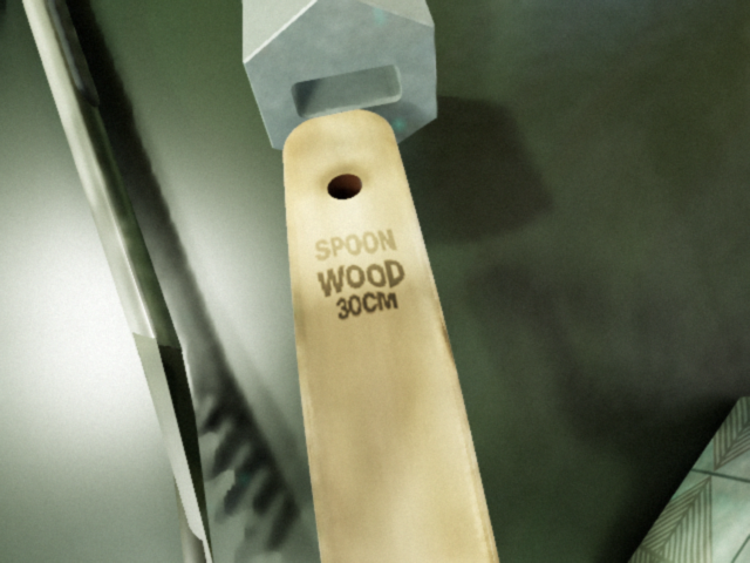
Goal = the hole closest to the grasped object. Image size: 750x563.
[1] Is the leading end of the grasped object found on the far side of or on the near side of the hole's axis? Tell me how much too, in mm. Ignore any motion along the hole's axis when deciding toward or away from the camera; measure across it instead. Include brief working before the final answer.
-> Leading end at (335,124), hole at (347,92)
Gap along the axis ≈ 12.7 mm
Pushed straight in, it lands at (329,87)
Its miss has a component of 8.1 px to the near side
Scale that way ≈ 4.03 px/mm
Offset = 8.1 / 4.03 = 2.0 mm
=> Near side, 2.0 mm

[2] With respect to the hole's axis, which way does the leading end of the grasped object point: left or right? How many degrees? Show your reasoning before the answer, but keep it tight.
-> Leading end at (335,124)
50 mm back along its center line: (372,337)
If it were straight, that would be at (368,338)
The difference has a component of 3.4 px right
At about 6.72 px/mm, that's 3.4 / 6.72 = 0.5 mm
Its rear end leans asin(0.5 / 50) = 1° that way, so its leading end points left
=> Left, 1°

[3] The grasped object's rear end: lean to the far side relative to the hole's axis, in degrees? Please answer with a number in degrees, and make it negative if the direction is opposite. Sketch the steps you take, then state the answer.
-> Leading end at (335,124)
50 mm back along its center line: (372,337)
If it were straight, that would be at (368,338)
The difference has a component of 0.2 px to the near side
At about 3.45 px/mm, that's 0.2 / 3.45 = 0.1 mm
Its rear end leans asin(0.1 / 50) = 0° that way
=> 0

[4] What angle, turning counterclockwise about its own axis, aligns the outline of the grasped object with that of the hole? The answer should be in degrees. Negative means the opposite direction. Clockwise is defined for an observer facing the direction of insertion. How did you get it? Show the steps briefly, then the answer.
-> Across its leading end, its midline runs from (303,131) to (367,118)
Matched to the hole, that would run from (303,131) to (367,118)
So it's rolled about 0°
=> 0

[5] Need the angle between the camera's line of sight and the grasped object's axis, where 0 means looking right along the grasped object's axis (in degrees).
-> 38°

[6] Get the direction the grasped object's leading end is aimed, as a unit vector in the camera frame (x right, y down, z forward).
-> [-0.15, -0.79, 0.59]
